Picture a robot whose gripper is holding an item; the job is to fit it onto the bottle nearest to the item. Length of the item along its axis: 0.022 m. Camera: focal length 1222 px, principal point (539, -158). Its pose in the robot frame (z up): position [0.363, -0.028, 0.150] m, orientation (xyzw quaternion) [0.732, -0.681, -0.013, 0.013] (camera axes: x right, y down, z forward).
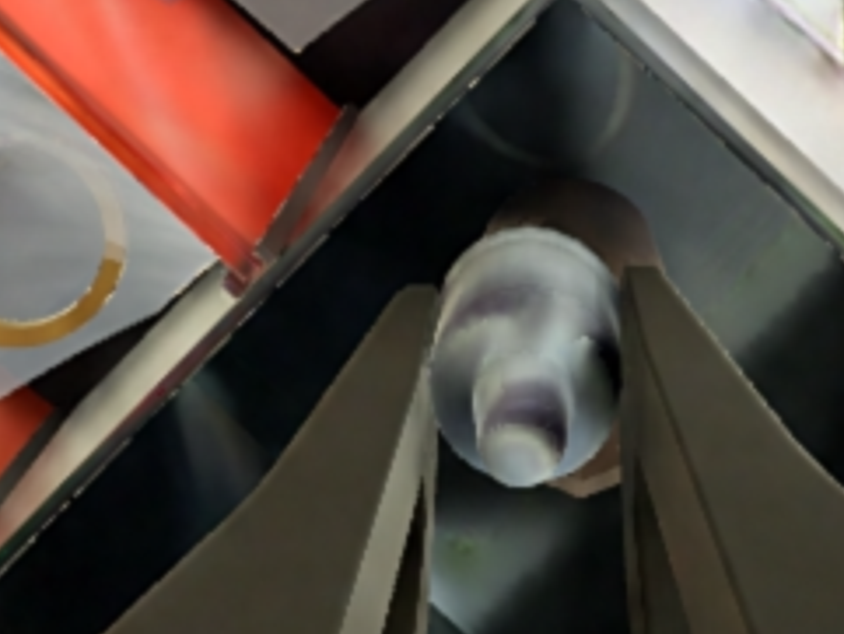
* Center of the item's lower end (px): (531, 319)
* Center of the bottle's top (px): (581, 426)
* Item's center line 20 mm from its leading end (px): (524, 437)
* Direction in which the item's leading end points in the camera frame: [0.02, -0.04, 1.00]
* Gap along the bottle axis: 0.9 mm
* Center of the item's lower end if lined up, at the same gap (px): (582, 431)
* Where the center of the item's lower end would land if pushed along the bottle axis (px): (531, 314)
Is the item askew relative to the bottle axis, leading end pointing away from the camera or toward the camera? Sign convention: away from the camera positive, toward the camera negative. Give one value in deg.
+0.1
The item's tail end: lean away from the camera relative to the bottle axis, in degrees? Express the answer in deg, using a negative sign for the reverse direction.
-0.1
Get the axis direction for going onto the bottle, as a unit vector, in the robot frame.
[0.00, 0.00, -1.00]
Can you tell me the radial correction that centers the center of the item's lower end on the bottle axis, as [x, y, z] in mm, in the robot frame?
[-9.8, -5.2, 0.0]
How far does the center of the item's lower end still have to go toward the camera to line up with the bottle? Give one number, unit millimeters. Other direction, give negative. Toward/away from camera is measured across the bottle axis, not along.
-10.3
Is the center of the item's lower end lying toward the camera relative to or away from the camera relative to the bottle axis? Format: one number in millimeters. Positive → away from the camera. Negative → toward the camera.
-10.3
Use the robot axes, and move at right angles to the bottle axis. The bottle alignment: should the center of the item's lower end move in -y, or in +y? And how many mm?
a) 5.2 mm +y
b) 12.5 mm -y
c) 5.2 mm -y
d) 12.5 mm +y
c
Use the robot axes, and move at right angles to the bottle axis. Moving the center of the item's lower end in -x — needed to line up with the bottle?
Yes
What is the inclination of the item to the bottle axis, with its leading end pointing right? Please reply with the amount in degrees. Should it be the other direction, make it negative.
+1.2
